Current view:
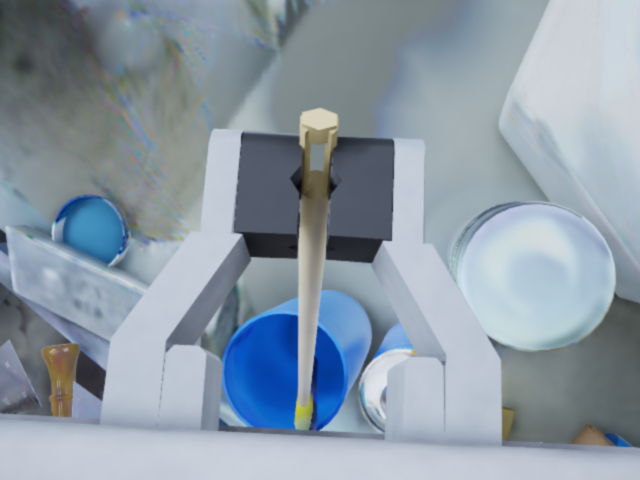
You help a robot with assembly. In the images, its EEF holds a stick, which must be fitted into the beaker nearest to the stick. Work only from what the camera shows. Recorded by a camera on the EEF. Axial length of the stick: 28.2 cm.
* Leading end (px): (303, 401)
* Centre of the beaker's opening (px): (283, 375)
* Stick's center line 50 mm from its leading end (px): (304, 385)
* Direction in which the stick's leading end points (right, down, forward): [-0.03, 0.37, 0.93]
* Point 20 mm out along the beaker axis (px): (275, 382)
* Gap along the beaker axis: 23.1 mm
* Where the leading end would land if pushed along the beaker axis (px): (311, 391)
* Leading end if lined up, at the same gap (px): (273, 384)

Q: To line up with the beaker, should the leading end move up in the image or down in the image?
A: Up

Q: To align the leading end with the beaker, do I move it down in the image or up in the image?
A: Up

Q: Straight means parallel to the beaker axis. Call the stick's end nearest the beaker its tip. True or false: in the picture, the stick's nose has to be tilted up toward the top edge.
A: True

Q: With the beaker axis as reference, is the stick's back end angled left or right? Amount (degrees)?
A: Right, 10.7°

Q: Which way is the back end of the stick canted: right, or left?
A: It's canted right.
